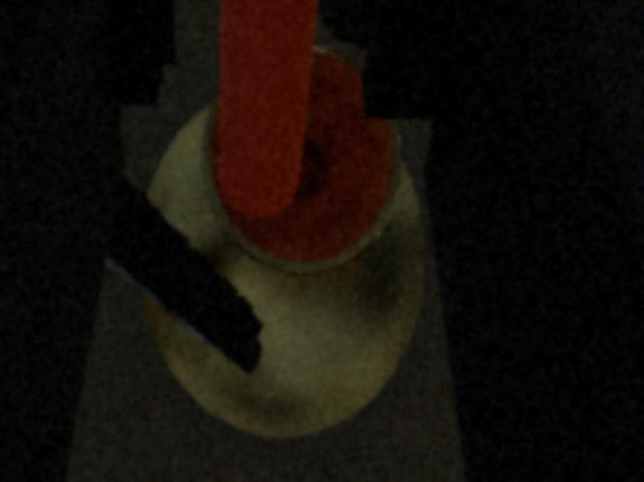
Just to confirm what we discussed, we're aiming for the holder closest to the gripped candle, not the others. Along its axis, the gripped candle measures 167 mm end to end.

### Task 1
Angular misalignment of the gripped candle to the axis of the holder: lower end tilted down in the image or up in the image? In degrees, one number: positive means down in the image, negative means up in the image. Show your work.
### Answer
Lower end at (259, 174)
30 mm back along its center line: (266, 53)
If it were straight, that would be at (266, 104)
The difference has a component of 52.5 px up in the image
At about 9.0 px/mm, that's 52.5 / 9.0 = 5.8 mm
Its top leans asin(5.8 / 30) = 11° that way, so its lower end points down in the image
=> +11
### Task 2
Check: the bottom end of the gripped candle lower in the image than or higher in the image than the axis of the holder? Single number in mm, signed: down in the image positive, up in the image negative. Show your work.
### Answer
Lower end at (259, 174), holder at (301, 147)
Gap along the axis ≈ 24.4 mm
Pushed straight in, it lands at (255, 215)
Its miss has a component of 68.7 px down in the image
Scale that way ≈ 6.96 px/mm
Offset = 68.7 / 6.96 = 9.9 mm
=> +9.9
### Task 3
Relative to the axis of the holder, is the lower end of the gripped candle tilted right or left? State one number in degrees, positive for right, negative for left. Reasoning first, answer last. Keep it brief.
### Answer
Lower end at (259, 174)
30 mm back along its center line: (266, 53)
If it were straight, that would be at (266, 104)
The difference has a component of 0.8 px left
At about 8.27 px/mm, that's 0.8 / 8.27 = 0.1 mm
Its top leans asin(0.1 / 30) = 0° that way
=> 0
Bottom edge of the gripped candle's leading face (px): (258, 221)
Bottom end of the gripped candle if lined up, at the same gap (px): (311, 99)
